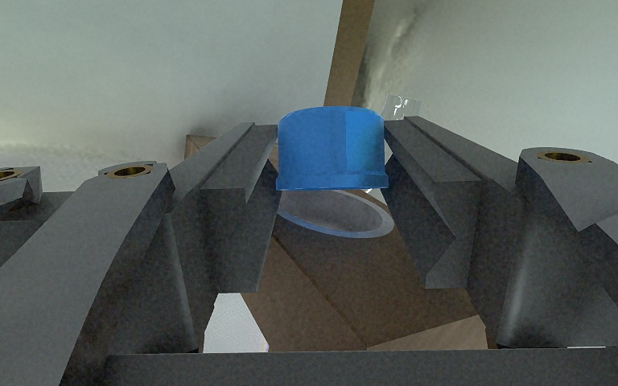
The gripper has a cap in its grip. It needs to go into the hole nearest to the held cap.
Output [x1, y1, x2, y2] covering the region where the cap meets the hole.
[150, 60, 450, 360]
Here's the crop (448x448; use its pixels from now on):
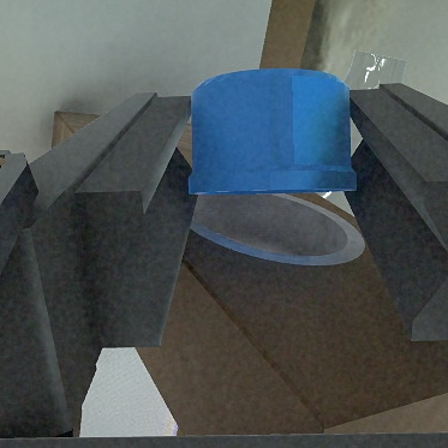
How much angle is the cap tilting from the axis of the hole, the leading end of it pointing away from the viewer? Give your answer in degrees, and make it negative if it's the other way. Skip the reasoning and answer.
-18
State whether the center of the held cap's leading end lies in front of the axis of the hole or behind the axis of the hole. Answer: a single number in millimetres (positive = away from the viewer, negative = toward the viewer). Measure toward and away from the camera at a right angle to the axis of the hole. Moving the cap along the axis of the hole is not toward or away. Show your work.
Leading end at (271, 192), hole at (268, 218)
Gap along the axis ≈ 11.0 mm
Pushed straight in, it lands at (259, 242)
Its miss has a component of 25.0 px toward the viewer
Scale that way ≈ 1.66 px/mm
Offset = 25.0 / 1.66 = 15.1 mm
Answer: -15.1
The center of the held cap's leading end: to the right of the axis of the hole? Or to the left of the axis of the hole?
Left
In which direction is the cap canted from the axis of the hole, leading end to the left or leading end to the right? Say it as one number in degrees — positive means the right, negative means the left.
15
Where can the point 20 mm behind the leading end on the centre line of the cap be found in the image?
(269, 91)
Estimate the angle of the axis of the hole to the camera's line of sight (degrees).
70°
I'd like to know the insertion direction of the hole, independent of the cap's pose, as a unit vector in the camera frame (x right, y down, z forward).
[-0.20, 0.93, 0.32]
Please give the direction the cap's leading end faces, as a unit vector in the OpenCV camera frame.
[0.02, 1.00, -0.01]
